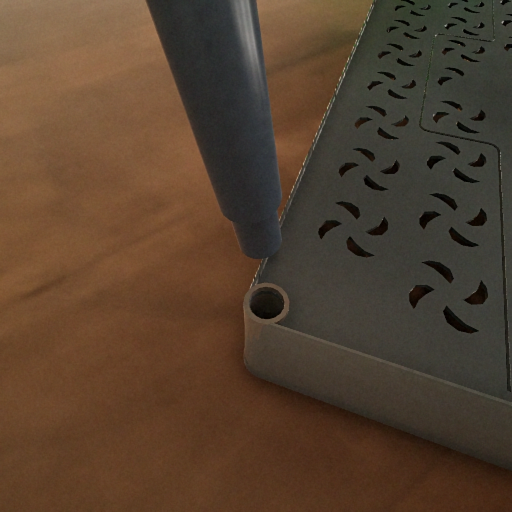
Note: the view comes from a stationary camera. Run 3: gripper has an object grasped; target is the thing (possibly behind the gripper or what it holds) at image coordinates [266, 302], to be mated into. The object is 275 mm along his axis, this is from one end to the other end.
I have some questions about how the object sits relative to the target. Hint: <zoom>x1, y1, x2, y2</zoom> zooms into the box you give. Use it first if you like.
<zoom>120, 50, 420, 350</zoom>
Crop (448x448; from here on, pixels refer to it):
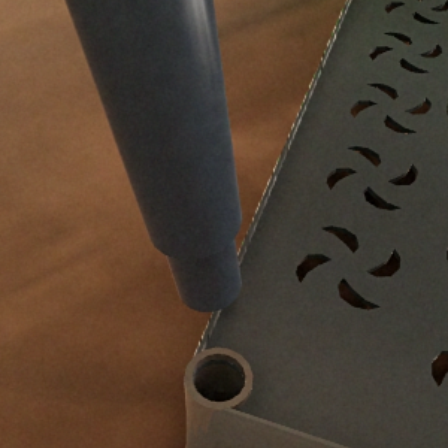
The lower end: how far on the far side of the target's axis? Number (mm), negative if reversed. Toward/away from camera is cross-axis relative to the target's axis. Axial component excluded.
+3.1
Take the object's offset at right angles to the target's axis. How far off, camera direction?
3.1 mm too far from the camera.
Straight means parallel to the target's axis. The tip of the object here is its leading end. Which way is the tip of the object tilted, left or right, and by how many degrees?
Right, 9 degrees
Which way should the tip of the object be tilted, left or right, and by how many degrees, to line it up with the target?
Left, 9 degrees
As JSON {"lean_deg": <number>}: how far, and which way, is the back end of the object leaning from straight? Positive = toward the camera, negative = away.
{"lean_deg": 2}
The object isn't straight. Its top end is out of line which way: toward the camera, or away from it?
toward
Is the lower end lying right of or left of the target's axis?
Left
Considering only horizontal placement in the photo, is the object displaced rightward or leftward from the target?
It's displaced leftward.
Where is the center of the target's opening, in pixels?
(218, 377)
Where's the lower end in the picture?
(209, 285)
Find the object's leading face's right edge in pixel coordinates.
(241, 283)
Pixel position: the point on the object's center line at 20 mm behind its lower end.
(192, 214)
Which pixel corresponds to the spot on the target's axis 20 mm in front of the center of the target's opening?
(220, 332)
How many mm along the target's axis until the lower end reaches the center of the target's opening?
32.3 mm
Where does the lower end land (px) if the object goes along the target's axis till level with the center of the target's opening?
(208, 365)
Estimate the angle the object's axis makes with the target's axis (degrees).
9
